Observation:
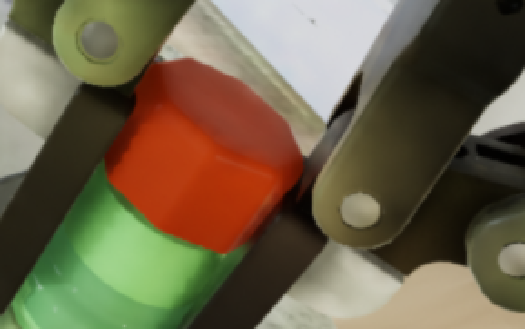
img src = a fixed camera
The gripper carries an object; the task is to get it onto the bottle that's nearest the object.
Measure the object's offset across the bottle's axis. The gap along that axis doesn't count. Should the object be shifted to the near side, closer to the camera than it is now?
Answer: No
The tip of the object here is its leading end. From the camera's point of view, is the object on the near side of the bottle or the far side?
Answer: The near side.
